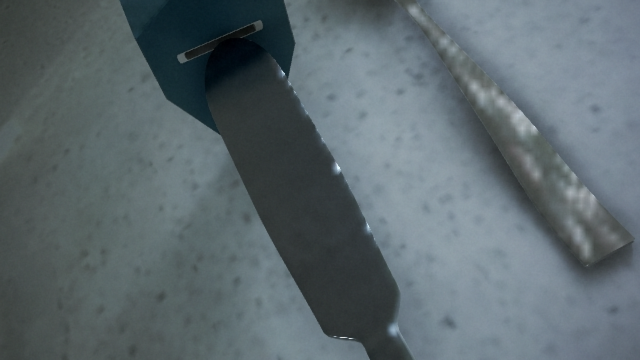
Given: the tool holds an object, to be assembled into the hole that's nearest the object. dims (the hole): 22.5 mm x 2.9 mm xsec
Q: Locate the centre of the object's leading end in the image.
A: [220, 43]

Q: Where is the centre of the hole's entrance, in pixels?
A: [220, 41]

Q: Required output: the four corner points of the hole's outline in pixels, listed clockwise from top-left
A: [183, 53], [254, 23], [256, 30], [186, 60]

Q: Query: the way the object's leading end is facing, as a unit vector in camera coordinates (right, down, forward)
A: [-0.41, -0.74, 0.54]

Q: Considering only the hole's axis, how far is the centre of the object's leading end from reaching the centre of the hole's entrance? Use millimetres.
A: 1.0 mm

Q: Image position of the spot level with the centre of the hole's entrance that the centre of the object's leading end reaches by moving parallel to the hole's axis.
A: [219, 41]

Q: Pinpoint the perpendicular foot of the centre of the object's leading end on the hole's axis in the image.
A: [221, 43]

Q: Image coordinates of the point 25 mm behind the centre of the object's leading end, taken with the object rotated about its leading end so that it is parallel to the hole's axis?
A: [249, 97]

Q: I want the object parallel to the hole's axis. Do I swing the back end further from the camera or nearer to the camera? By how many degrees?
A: 4.2° nearer

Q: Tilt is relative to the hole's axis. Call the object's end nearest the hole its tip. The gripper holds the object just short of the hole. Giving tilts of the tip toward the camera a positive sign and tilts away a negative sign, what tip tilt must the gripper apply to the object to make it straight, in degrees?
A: -4.2°

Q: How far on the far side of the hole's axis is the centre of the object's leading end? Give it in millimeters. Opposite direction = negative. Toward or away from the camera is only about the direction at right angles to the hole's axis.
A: -0.2

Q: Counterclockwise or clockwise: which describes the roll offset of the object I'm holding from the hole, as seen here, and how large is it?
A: Counterclockwise, 17.2°.

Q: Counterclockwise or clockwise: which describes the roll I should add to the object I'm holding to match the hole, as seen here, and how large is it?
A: Clockwise, 17.2°.
